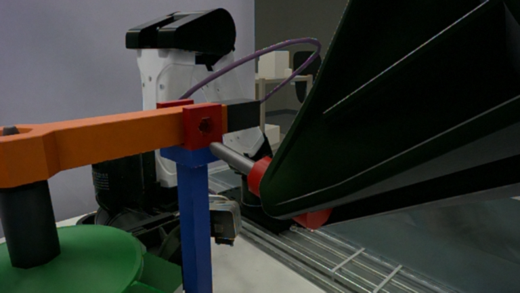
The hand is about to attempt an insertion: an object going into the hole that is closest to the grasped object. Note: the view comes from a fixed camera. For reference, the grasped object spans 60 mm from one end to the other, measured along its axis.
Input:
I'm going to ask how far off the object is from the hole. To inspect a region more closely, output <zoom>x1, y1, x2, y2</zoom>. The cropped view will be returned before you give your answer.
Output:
<zoom>180, 90, 280, 190</zoom>
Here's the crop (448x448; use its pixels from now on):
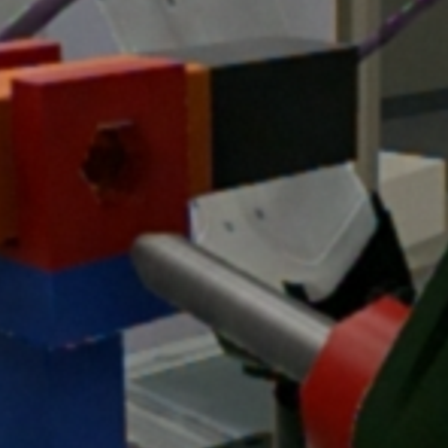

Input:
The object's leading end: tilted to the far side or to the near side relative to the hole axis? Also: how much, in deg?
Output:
Far side, 1.2°

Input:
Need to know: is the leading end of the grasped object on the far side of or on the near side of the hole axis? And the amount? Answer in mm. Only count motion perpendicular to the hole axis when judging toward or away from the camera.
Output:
Far side, 2 mm

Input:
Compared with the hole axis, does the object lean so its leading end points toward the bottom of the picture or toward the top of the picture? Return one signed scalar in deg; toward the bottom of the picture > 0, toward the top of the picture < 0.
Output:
-9.4
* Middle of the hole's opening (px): [120, 164]
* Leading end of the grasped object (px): [142, 249]
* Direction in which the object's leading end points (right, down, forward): [-0.67, -0.34, 0.66]
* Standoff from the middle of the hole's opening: 4 mm
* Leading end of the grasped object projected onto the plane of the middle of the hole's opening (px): [118, 242]
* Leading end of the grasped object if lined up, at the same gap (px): [144, 169]
